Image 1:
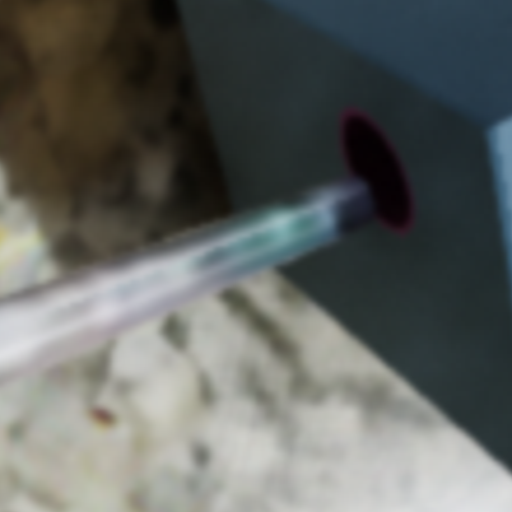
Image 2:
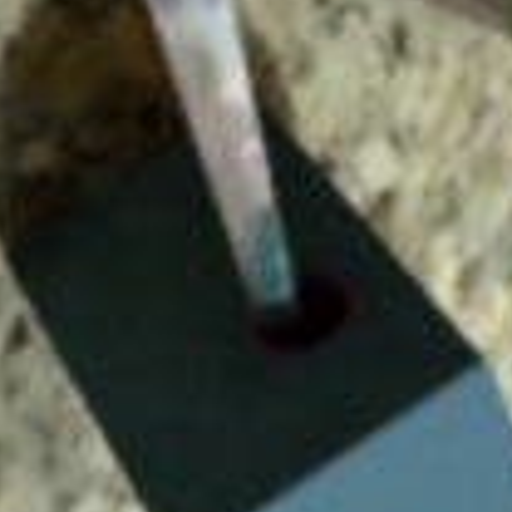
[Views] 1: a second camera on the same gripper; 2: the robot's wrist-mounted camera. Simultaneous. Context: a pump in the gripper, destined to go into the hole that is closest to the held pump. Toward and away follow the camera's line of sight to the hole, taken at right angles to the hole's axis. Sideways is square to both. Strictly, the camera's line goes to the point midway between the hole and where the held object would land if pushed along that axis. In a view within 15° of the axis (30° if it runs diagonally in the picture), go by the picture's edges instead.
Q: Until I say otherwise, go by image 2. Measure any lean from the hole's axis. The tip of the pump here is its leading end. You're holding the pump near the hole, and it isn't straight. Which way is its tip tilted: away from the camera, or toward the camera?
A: away
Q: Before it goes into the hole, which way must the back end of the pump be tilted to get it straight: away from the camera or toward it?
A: The back end must be tilted 5.3° away from the camera.
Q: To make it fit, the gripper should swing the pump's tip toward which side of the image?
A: Right
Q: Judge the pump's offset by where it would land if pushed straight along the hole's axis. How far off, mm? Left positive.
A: 2.4 mm
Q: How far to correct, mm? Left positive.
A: -2.4 mm
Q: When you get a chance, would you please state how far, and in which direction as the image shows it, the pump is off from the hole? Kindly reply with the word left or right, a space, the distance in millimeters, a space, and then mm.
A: left 2.4 mm
